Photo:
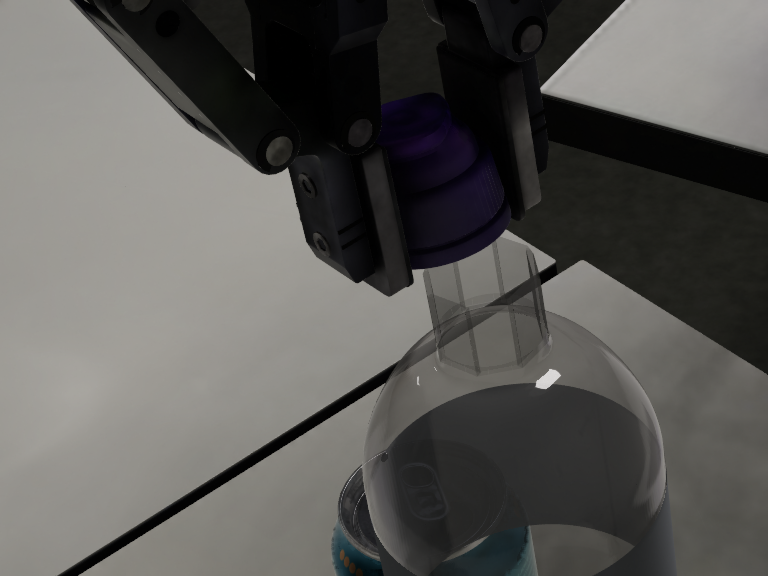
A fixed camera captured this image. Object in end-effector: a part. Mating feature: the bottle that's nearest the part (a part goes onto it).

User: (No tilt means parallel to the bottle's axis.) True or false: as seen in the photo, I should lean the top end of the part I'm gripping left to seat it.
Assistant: False

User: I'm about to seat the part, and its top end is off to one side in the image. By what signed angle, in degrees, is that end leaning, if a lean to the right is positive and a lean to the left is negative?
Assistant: -6°

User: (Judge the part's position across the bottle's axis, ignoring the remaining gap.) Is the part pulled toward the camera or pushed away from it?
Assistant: pulled

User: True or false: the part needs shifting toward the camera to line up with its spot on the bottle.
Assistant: False

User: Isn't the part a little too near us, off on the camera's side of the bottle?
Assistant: Yes

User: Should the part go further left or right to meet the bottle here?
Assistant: right

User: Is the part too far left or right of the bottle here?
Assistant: left

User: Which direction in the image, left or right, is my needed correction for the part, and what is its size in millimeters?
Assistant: Right, 7.0 mm

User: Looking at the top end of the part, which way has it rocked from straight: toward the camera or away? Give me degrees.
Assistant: Away from the camera, 10°

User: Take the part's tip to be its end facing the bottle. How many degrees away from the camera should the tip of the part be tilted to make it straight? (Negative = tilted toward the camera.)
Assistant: 10°
